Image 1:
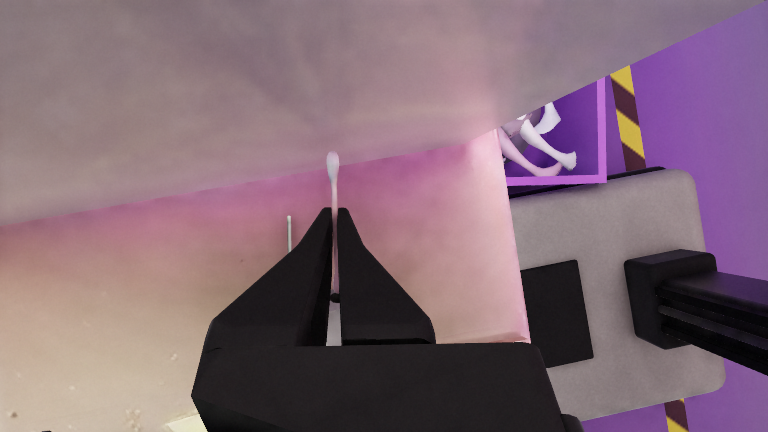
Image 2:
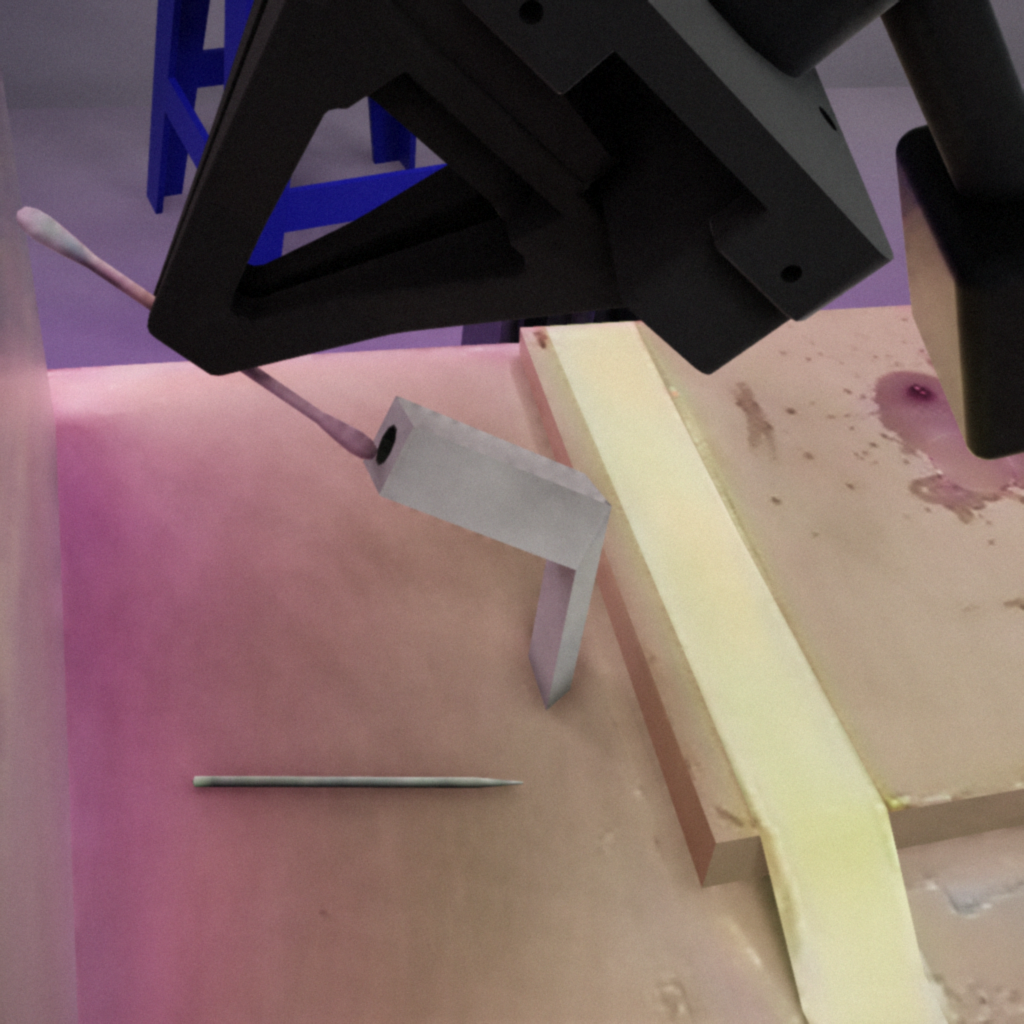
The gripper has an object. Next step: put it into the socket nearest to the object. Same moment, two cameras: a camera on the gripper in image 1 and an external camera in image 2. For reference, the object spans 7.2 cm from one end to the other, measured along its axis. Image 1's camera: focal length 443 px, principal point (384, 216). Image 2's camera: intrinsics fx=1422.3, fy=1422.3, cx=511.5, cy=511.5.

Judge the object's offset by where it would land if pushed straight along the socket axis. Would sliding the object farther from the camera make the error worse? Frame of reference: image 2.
Yes
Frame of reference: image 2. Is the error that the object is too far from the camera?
Yes
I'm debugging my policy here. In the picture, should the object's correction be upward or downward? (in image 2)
Upward
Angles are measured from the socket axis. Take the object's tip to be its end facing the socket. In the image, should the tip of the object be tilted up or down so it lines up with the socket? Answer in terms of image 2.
up
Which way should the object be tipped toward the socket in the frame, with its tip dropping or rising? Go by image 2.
rising
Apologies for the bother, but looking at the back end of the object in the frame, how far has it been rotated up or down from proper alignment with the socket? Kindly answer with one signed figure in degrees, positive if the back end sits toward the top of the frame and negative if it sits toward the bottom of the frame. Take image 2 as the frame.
+11.8°
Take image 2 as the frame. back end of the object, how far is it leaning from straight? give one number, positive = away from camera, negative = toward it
-9.7°
